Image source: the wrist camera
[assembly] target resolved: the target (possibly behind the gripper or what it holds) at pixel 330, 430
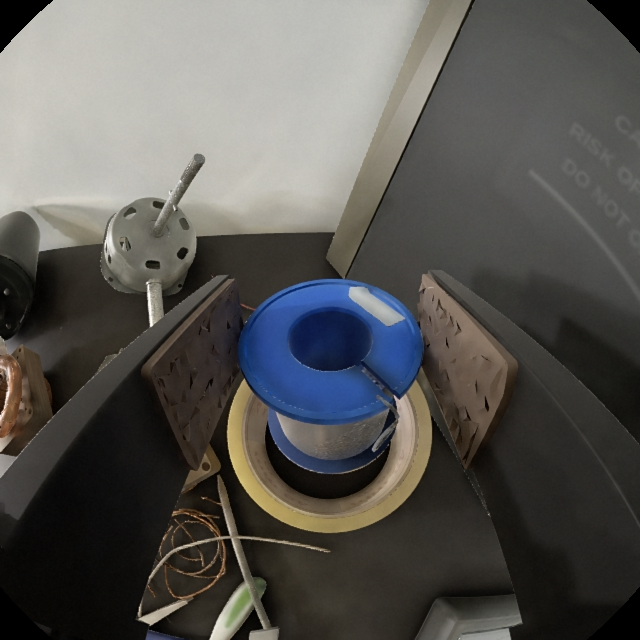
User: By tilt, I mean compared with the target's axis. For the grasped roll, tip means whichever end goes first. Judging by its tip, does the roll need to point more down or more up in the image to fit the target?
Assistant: up
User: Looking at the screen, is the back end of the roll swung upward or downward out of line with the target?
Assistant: upward
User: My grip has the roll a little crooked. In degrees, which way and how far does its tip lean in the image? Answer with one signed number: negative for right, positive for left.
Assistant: -2°
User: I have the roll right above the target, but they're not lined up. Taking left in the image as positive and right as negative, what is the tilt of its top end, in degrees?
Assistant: 2°
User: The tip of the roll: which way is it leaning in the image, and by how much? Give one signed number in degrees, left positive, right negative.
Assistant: -2°
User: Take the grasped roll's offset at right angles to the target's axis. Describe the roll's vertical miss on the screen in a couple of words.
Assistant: Too far up
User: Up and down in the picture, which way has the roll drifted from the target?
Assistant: Up
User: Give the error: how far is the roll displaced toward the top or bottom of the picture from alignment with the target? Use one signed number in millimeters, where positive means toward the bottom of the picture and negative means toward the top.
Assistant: -5.1 mm
